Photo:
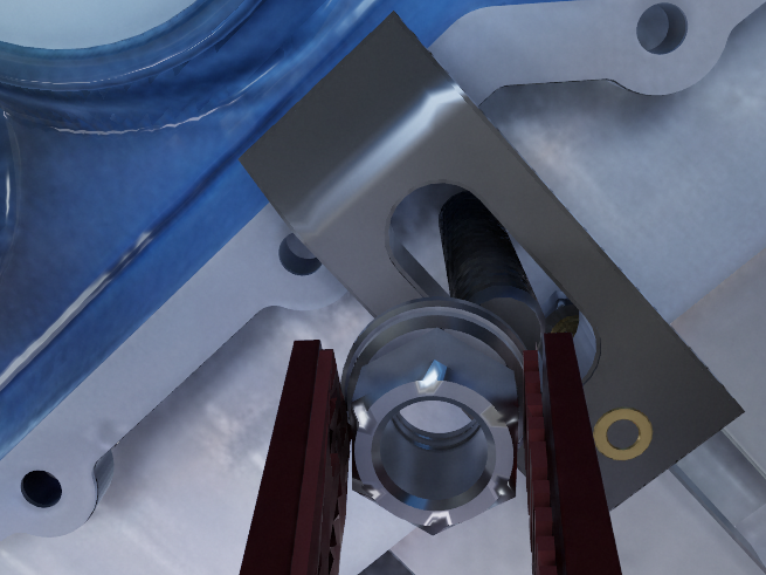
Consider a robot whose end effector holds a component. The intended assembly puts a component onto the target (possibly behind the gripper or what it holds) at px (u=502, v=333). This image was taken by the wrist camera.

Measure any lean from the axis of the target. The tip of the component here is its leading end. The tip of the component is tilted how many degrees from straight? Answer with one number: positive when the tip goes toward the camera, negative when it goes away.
-2.1°
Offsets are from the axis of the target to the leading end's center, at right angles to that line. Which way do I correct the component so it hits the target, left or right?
right
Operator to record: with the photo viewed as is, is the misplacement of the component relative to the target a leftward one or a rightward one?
Leftward
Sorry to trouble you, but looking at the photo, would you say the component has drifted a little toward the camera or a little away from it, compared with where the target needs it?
away
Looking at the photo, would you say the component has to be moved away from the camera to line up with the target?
No
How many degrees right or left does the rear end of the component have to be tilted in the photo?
3.3° right.
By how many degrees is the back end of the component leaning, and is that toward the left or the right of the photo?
3.3°, toward the left.
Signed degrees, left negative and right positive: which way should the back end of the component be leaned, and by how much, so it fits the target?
+3.3°
